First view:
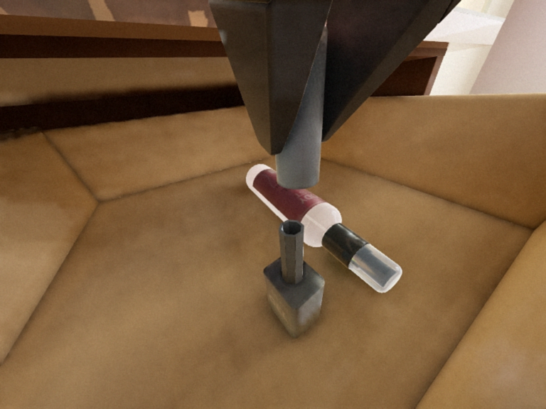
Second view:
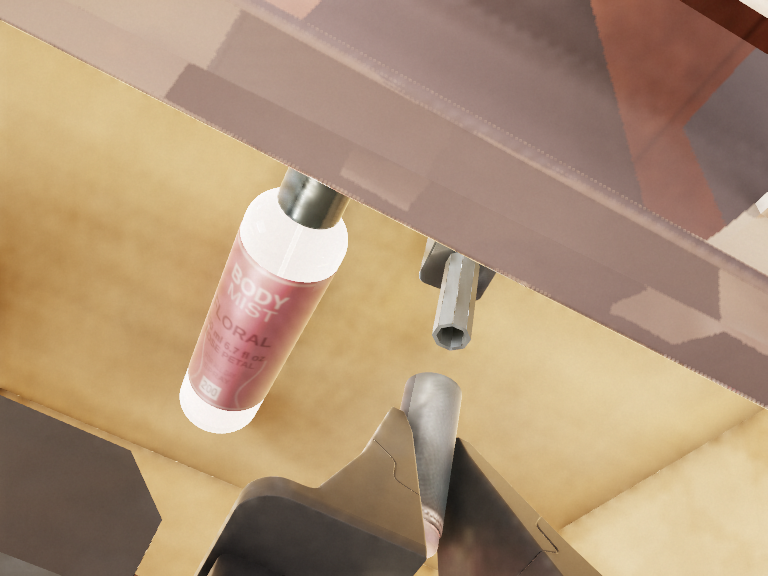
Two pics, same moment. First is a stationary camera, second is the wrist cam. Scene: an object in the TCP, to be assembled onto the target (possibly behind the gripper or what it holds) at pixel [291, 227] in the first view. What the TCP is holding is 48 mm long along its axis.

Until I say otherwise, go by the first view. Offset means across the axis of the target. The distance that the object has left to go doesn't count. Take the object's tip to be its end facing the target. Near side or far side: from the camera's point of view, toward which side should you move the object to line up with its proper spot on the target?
Near side
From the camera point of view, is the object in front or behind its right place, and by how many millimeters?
Behind, 1.5 mm
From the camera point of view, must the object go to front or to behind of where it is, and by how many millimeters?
To front, 1.5 mm
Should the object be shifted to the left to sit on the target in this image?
Yes
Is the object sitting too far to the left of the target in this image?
No
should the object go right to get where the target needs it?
no
